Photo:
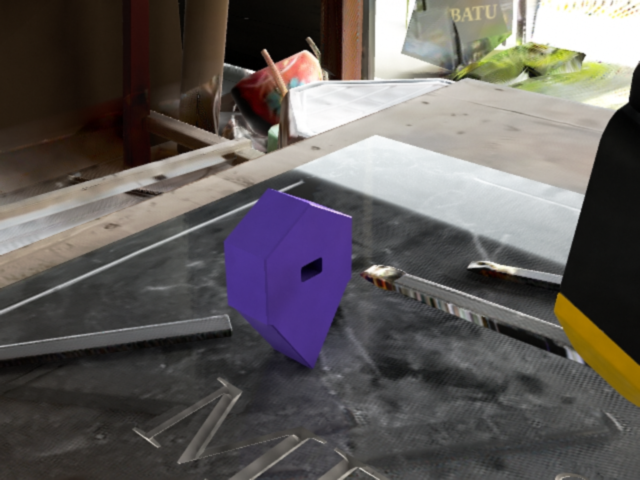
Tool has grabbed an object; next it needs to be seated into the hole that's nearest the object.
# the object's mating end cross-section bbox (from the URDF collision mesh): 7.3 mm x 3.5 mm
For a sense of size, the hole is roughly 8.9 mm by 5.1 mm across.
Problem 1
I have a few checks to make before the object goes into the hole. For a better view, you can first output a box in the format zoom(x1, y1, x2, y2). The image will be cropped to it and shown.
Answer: zoom(280, 180, 510, 410)
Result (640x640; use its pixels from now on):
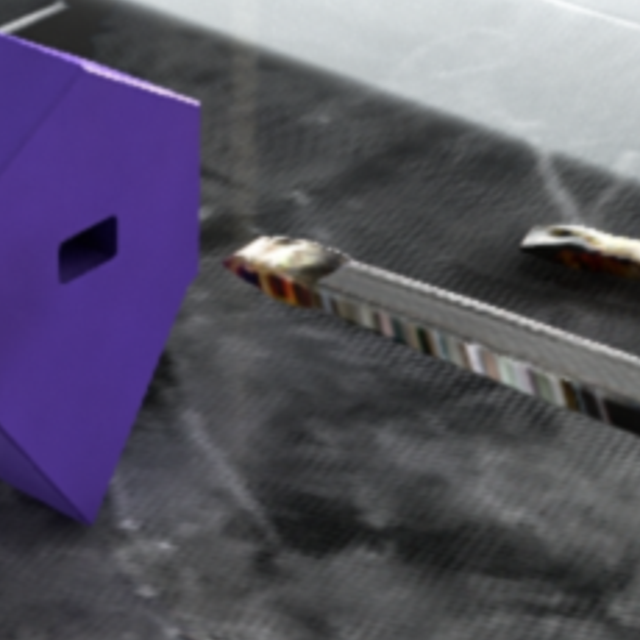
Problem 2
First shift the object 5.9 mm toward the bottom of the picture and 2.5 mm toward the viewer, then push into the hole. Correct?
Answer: No. Tilt the object's rear end 2° toward the bottom of the picture, pivoting on its leading end. Then make that move, and push it straight in.
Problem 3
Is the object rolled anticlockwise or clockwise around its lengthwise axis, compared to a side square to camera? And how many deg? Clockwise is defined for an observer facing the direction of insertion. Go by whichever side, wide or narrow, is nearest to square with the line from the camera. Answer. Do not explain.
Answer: anticlockwise, 36°
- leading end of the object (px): (241, 250)
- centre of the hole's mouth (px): (88, 249)
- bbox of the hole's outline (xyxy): [58, 212, 117, 287]
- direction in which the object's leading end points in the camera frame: [-0.76, -0.27, 0.59]
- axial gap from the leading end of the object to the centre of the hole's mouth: 15.6 mm
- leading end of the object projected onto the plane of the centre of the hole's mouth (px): (124, 202)
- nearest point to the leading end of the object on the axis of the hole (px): (205, 300)
